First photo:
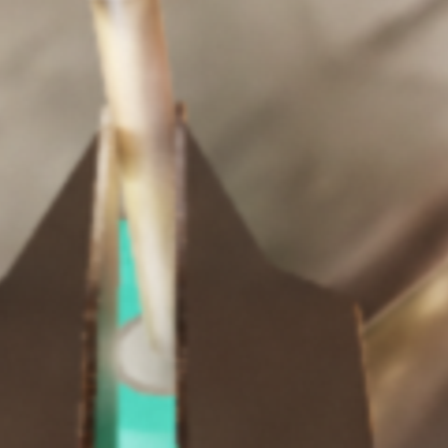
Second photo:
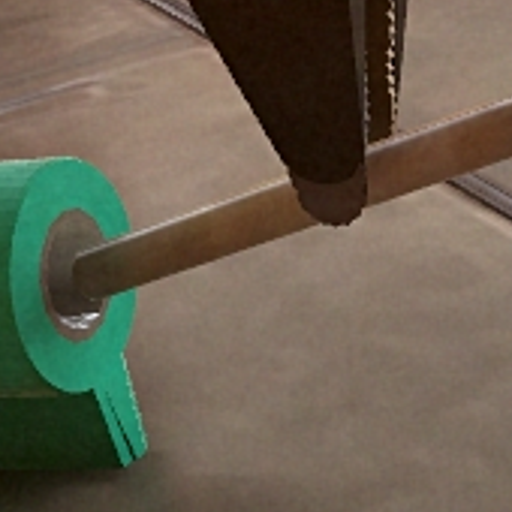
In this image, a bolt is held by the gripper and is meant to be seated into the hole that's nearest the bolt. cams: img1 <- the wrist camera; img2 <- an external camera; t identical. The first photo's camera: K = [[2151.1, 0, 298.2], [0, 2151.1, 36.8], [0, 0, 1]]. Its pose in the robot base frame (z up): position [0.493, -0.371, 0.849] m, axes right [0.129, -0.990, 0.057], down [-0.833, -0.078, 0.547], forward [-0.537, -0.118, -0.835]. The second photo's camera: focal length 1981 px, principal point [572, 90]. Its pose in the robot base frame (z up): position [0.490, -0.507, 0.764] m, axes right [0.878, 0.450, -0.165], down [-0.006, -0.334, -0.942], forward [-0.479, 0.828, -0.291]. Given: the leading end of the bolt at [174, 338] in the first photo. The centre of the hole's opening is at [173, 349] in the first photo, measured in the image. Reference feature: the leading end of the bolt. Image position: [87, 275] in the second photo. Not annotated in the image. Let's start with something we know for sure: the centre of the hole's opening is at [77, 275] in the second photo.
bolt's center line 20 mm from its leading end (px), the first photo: [155, 201]
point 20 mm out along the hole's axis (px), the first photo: [148, 169]
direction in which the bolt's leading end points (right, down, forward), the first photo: [0.04, 0.66, 0.75]
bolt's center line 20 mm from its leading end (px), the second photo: [268, 211]
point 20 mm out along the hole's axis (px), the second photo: [278, 264]
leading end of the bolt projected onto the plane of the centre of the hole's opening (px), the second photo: [75, 276]
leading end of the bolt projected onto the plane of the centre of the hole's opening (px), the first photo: [176, 349]
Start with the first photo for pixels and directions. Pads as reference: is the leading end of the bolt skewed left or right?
right
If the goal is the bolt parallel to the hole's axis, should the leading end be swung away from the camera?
no
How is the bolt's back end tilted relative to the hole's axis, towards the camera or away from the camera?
towards
